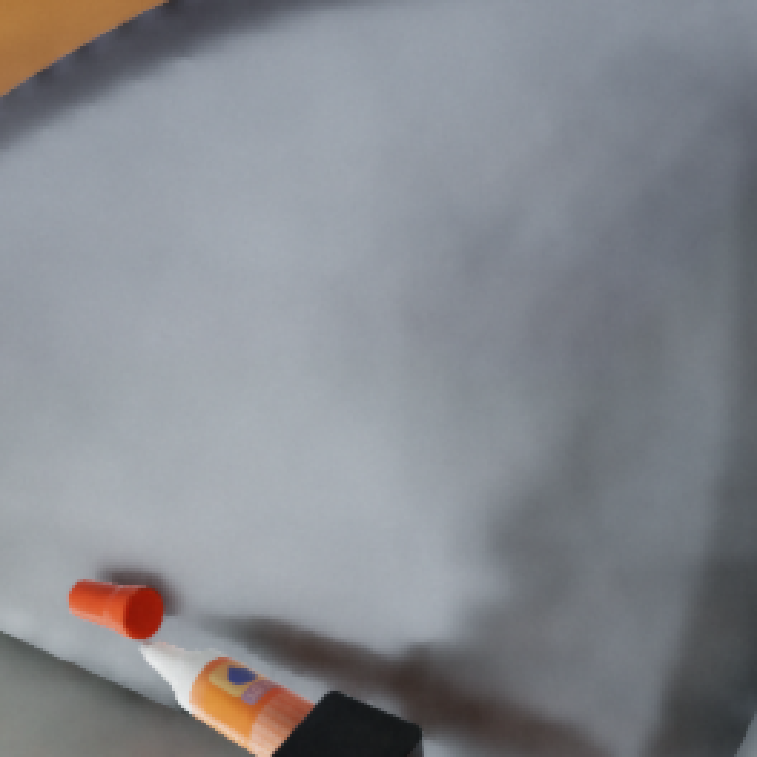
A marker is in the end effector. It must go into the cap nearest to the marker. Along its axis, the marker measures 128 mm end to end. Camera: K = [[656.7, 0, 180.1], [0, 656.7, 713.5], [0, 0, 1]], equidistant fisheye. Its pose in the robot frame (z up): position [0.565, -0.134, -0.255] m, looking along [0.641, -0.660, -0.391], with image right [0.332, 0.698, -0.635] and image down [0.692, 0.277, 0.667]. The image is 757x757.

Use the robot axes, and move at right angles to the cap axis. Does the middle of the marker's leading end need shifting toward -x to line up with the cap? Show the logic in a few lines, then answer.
Move toward the bottom of the picture ≈ -8.1 mm, along [0.64, 0.00, 0.77]
Move further from the camera ≈ -2.0 mm, along [0.77, 0.00, -0.64]
x: -8.1 × 0.64 + -2.0 × 0.77 = -6.7 mm
So: Yes
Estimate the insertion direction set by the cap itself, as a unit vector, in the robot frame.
[0.00, -1.00, 0.00]
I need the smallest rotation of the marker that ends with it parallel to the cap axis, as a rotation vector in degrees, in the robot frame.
[-8, 0, 5]
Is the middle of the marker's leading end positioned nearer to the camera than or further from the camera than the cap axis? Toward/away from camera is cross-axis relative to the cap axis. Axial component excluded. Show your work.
Leading end at (143, 645), cap at (143, 613)
Gap along the axis ≈ 0.9 mm
Pushed straight in, it lands at (140, 645)
Its miss has a component of 5.4 px further from the camera
Scale that way ≈ 2.78 px/mm
Offset = 5.4 / 2.78 = 1.9 mm
So: Further
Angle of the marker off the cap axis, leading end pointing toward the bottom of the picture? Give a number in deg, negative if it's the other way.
-9
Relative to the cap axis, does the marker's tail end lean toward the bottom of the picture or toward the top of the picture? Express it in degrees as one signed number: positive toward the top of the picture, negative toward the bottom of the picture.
-9
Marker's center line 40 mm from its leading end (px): (250, 708)
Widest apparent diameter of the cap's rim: 49 px
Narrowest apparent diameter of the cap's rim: 35 px
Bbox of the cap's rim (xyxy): [125, 589, 161, 637]
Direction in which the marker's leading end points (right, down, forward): [-0.63, -0.42, 0.65]
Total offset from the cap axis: 8.4 mm
